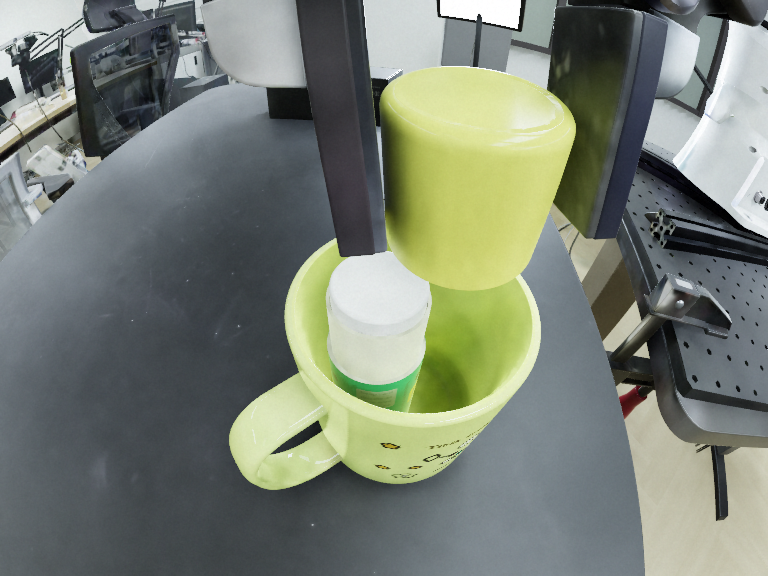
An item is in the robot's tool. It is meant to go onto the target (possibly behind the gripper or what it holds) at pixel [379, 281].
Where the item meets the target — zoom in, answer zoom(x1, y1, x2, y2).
zoom(200, 0, 670, 470)
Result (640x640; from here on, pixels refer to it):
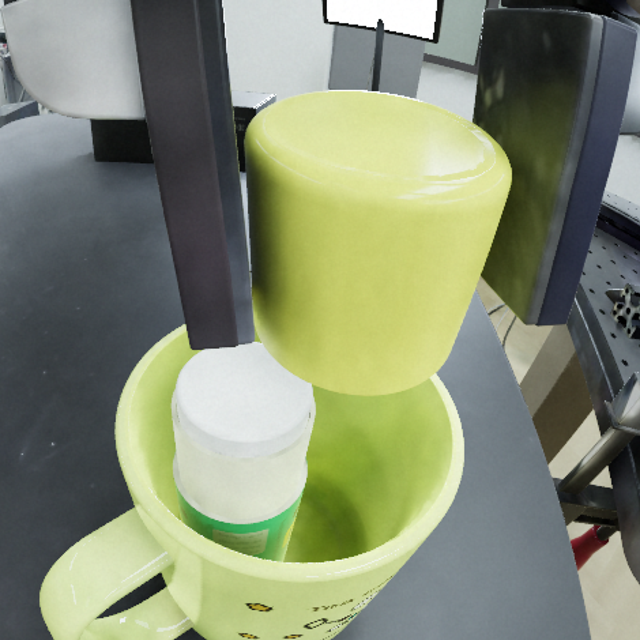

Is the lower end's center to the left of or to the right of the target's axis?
right

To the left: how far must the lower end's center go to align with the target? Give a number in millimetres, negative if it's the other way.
16.2
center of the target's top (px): [244, 383]
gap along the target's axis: 18.8 mm
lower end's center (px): [355, 312]

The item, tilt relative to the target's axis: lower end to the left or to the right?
right

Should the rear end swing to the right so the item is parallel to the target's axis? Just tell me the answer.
yes
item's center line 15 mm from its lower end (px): [368, 230]
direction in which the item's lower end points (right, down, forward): [0.05, 0.58, 0.82]

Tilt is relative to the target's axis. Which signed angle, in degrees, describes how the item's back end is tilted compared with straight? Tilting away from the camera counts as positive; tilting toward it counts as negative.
-8°

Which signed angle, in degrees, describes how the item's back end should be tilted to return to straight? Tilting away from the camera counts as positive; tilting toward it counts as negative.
+8°
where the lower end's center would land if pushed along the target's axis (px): [334, 397]
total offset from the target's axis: 16.2 mm
